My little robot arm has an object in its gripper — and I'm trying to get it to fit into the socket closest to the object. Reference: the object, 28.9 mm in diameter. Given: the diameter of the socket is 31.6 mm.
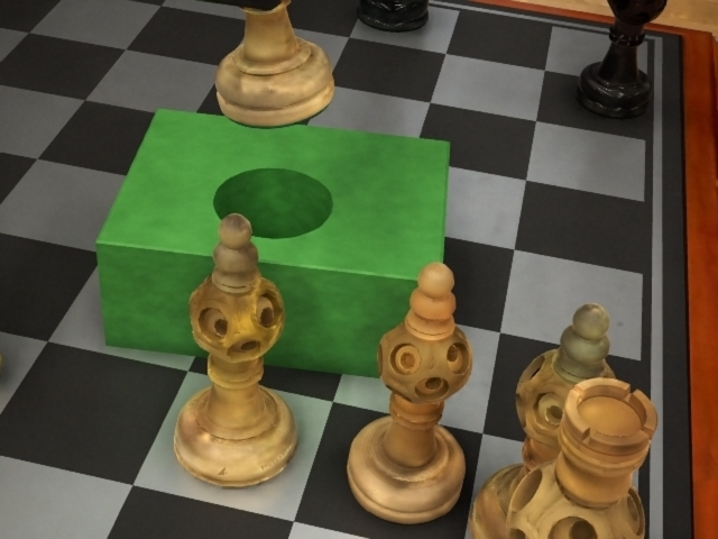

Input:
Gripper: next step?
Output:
Tilt the object's back end 8° right and 2° closer to the camera, pivoting on its leading end. Then push it straight in.
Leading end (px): (277, 100)
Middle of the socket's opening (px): (273, 201)
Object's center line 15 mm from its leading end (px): (269, 44)
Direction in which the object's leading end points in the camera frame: [0.07, 0.79, 0.61]
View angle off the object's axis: 62°
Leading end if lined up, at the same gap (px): (276, 101)
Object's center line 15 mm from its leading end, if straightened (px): (278, 45)
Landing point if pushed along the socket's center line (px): (274, 200)
